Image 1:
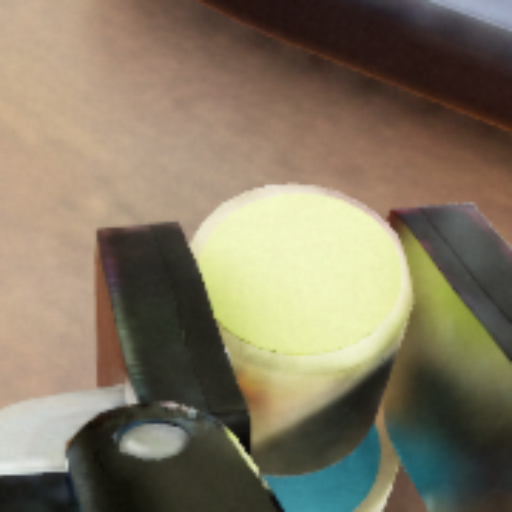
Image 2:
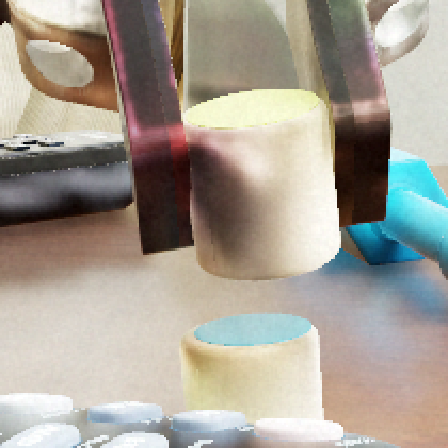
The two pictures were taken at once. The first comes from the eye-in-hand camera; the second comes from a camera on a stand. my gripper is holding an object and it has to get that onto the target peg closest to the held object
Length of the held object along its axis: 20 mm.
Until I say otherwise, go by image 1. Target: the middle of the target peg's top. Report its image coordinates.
[302, 437]
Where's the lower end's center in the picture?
[273, 388]
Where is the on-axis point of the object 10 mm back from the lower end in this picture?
[286, 330]
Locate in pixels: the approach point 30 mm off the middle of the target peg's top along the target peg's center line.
[337, 310]
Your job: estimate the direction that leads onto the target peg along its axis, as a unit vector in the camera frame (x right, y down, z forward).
[0.11, 0.41, 0.91]
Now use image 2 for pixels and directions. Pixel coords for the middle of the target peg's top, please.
[247, 329]
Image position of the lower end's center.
[268, 256]
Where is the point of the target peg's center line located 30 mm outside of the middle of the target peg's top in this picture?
[230, 97]
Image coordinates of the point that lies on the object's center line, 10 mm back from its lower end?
[260, 181]
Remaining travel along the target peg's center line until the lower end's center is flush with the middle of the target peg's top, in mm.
10 mm
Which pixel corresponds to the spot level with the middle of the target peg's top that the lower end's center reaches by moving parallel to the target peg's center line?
[274, 330]
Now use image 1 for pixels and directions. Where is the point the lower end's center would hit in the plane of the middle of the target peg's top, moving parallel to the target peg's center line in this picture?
[264, 426]
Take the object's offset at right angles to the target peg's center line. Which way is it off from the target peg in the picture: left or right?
Left
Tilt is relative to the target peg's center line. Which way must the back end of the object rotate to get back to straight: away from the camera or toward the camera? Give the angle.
Toward the camera, 9°
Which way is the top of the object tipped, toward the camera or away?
away
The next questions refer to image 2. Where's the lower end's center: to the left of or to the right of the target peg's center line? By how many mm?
3 mm right
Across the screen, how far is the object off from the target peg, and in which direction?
3 mm to the right
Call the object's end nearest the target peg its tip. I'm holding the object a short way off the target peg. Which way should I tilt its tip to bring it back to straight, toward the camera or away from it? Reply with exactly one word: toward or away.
toward
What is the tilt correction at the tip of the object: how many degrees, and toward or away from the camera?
9° toward the camera
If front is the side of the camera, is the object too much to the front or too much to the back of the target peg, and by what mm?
Too much to the front, 1 mm.
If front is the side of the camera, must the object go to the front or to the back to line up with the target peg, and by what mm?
To the back, 1 mm.
